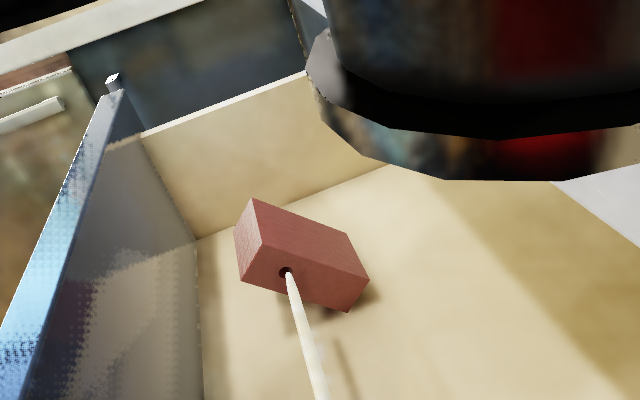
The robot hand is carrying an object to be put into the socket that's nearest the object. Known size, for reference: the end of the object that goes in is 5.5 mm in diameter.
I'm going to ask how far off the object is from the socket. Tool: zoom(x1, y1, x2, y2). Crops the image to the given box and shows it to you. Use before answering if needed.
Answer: zoom(240, 210, 340, 310)
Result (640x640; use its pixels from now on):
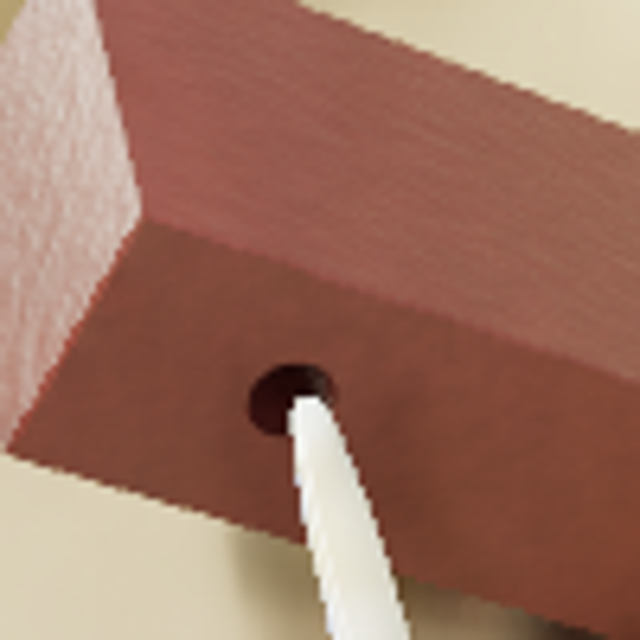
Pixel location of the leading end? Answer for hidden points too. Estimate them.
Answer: [306, 404]
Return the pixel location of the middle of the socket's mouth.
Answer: [291, 400]
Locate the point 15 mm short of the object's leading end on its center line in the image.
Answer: [338, 517]
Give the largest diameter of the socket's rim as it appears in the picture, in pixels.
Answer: 92
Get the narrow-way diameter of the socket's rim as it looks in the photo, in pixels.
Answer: 72
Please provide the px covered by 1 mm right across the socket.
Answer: 11.5
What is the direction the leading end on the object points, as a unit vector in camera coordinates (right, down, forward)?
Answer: [-0.22, -0.48, 0.85]
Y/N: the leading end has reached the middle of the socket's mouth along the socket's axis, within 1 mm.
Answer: No
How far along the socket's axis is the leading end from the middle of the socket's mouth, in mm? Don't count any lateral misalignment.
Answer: 13 mm
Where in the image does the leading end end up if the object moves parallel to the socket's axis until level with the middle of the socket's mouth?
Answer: [281, 315]
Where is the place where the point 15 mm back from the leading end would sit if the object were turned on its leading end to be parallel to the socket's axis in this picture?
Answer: [339, 517]
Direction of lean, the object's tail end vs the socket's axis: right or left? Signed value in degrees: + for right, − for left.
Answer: 0
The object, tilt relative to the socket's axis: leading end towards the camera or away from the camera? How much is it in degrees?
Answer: 0 deg
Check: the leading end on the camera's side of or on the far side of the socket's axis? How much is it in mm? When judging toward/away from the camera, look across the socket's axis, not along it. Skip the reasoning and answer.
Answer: 9 mm to the camera's side
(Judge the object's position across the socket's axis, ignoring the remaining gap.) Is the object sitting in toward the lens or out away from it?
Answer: in
